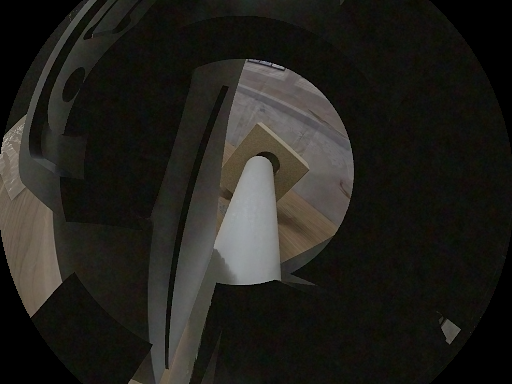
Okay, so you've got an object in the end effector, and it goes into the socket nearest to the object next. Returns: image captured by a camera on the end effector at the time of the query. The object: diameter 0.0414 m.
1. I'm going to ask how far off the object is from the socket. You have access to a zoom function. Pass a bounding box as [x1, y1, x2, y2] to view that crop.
[190, 110, 300, 220]
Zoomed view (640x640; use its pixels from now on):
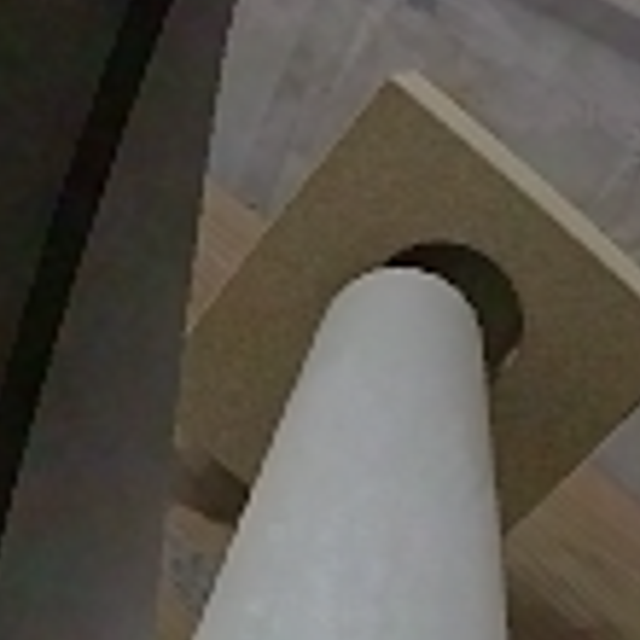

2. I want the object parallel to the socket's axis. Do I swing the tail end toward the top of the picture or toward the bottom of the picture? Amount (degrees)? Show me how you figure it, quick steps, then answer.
Leading end at [400, 345]
50 mm back along its center line: [389, 416]
If it were straight, that would be at [356, 409]
The difference has a component of 5.7 px toward the bottom of the picture
At about 4.48 px/mm, that's 5.7 / 4.48 = 1.3 mm
Its tail end leans asin(1.3 / 50) = 1° that way, so its leading end points toward the top of the picture
=> 1 degree up

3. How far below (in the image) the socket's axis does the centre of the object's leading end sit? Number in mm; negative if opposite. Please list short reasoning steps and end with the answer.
Leading end at [400, 345], socket at [440, 321]
Gap along the axis ≈ 9.7 mm
Pushed straight in, it lands at [407, 335]
Its miss has a component of 15.8 px toward the bottom of the picture
Scale that way ≈ 3.67 px/mm
Offset = 15.8 / 3.67 = 4.3 mm
=> 4.3

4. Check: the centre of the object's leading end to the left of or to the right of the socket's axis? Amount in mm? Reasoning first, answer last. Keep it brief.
Leading end at [400, 345], socket at [440, 321]
Gap along the axis ≈ 9.7 mm
Pushed straight in, it lands at [407, 335]
Its miss has a component of 33.6 px to the left
Scale that way ≈ 3.77 px/mm
Offset = 33.6 / 3.77 = 8.9 mm
=> 8.9 mm left

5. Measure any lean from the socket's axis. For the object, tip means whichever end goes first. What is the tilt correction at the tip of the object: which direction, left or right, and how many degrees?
Right, 8°

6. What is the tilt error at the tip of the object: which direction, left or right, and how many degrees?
Left, 8°
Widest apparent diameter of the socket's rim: 165 px
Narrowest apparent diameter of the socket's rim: 156 px
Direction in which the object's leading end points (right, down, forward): [0.06, -0.42, 0.91]
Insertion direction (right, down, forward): [0.20, -0.39, 0.90]
